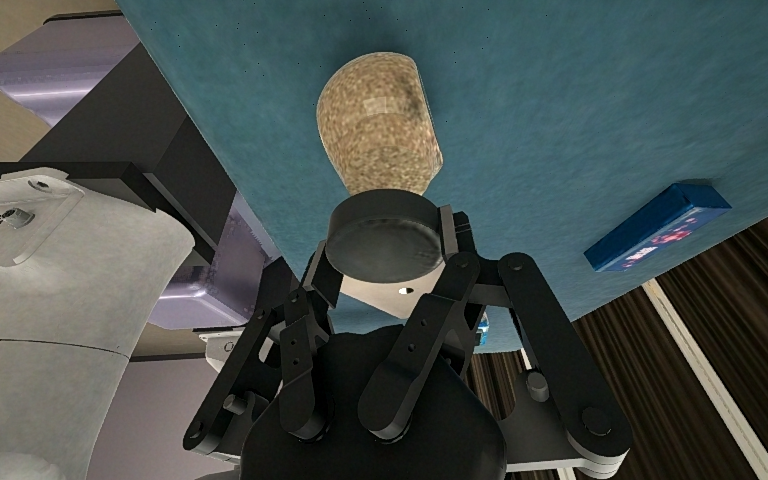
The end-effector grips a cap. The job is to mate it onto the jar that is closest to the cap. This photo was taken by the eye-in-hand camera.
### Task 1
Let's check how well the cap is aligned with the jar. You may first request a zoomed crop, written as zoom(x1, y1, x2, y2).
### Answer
zoom(300, 110, 480, 290)
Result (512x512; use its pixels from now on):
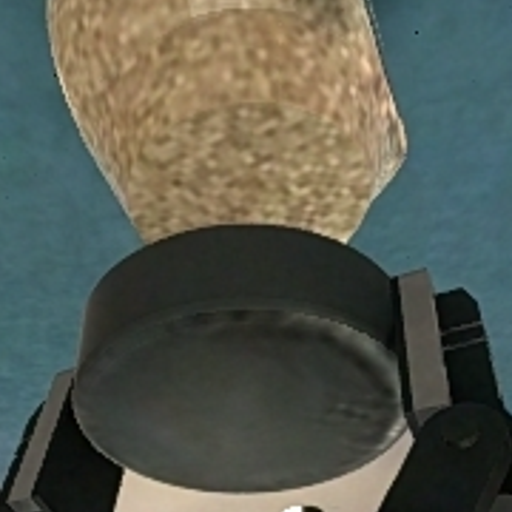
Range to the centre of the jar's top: 17.8 cm
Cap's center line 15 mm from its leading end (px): (245, 401)
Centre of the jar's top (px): (249, 203)
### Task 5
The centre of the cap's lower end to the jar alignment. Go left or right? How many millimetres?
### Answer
Right, 2.8 mm
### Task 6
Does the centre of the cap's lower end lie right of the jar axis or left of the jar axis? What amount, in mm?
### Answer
Left, 2.8 mm
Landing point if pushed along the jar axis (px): (237, 219)
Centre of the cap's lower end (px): (244, 340)
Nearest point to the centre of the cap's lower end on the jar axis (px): (257, 326)
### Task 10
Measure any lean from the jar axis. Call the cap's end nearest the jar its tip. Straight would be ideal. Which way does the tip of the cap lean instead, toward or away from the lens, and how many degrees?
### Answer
Away from the lens, 2°
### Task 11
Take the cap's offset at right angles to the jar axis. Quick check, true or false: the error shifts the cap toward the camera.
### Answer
False
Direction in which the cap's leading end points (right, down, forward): [-0.01, -0.81, 0.58]
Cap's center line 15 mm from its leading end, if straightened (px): (248, 403)
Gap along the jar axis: 34.0 mm
